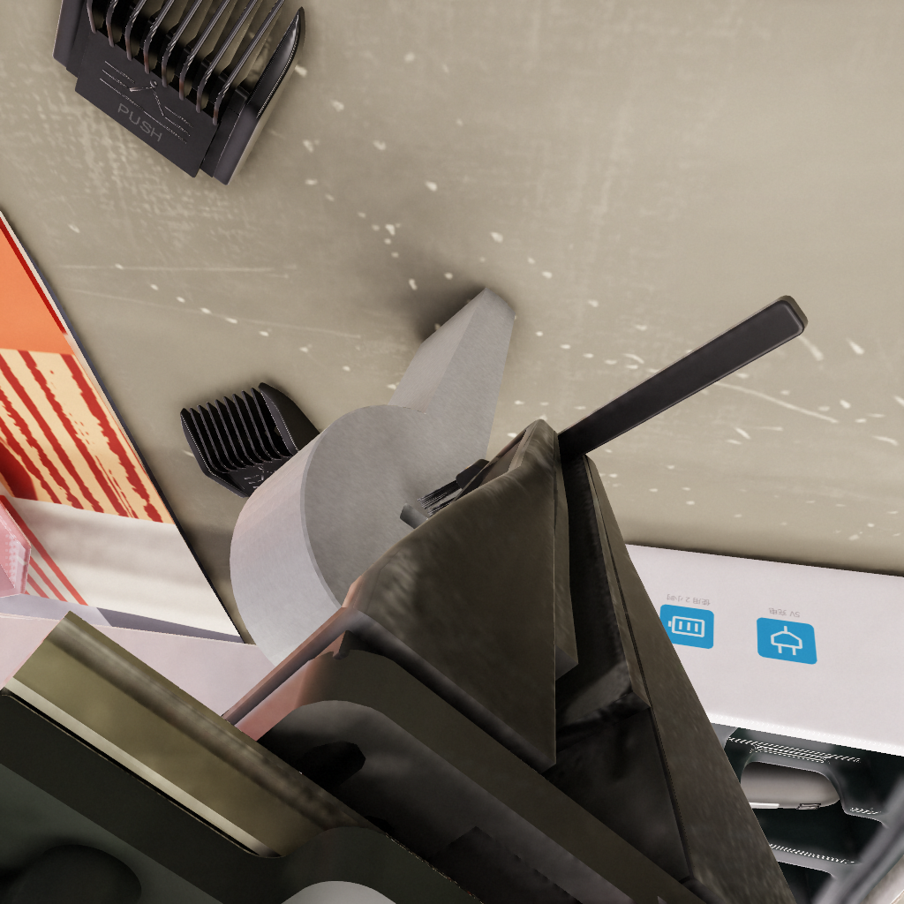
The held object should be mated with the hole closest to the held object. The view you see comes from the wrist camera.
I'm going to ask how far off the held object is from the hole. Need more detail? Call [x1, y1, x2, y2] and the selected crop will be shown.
[380, 480, 480, 580]
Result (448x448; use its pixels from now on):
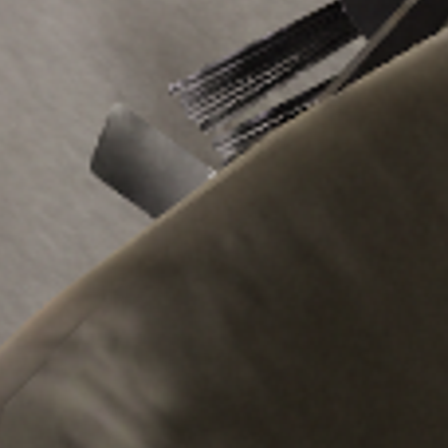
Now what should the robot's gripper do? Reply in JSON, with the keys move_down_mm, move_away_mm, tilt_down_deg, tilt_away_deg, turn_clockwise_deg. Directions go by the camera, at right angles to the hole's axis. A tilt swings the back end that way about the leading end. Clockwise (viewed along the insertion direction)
{"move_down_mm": -0.2, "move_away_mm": -0.2, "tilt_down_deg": 0, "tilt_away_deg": 0, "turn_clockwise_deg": -24}
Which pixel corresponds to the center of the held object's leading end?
(249, 190)
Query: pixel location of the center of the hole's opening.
(207, 210)
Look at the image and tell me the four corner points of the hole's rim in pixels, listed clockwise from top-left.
(113, 98), (322, 247), (299, 322), (86, 172)
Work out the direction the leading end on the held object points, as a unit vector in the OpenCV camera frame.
[-0.61, 0.41, 0.67]
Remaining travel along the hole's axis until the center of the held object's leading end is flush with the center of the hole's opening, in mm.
2.9 mm
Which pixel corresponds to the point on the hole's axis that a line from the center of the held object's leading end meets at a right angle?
(244, 188)
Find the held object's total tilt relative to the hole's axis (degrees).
0 degrees
